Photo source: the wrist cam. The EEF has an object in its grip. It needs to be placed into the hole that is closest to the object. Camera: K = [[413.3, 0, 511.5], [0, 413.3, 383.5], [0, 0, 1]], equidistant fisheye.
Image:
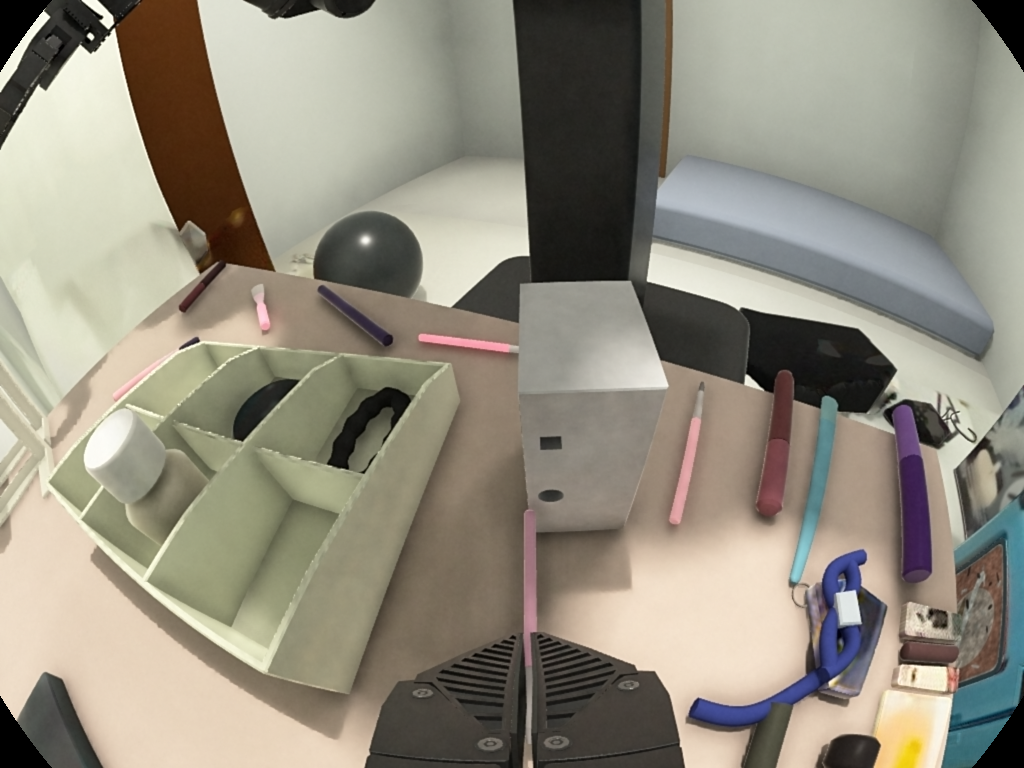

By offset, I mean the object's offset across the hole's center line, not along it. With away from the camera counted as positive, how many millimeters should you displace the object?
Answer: -8.1 mm

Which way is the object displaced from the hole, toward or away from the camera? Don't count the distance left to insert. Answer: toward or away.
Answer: away

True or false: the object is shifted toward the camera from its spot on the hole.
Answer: False

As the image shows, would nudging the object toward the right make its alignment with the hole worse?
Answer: No

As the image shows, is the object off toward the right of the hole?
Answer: No
